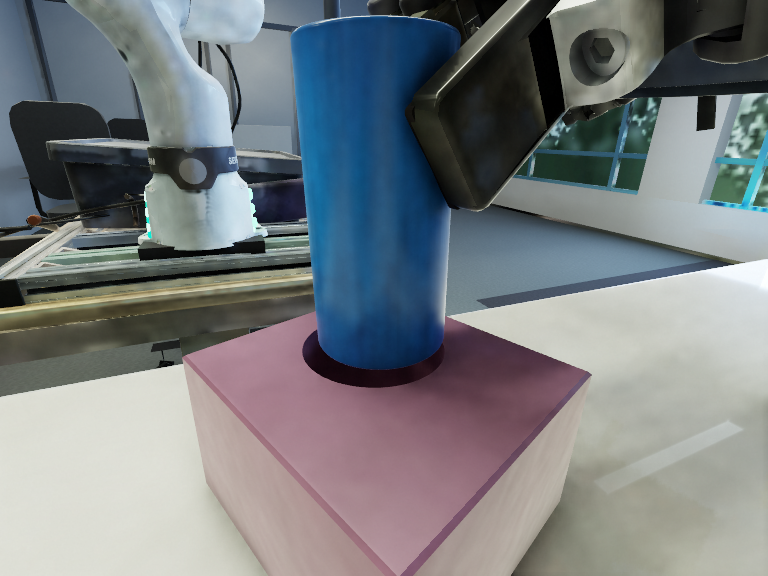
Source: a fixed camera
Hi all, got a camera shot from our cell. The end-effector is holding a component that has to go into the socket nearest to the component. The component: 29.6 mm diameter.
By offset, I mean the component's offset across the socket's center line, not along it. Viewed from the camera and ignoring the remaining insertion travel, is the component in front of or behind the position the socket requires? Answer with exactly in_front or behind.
behind

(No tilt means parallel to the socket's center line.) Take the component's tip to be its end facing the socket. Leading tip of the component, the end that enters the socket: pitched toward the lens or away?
Away

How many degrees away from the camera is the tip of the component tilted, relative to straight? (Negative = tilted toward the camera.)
2°

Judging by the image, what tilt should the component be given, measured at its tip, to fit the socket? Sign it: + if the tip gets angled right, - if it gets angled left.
-2°

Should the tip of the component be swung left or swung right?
It should be swung left.

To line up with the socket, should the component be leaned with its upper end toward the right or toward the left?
Its upper end should be leaned toward the right.

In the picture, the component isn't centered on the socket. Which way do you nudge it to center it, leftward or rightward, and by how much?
Leftward, 1.7 mm
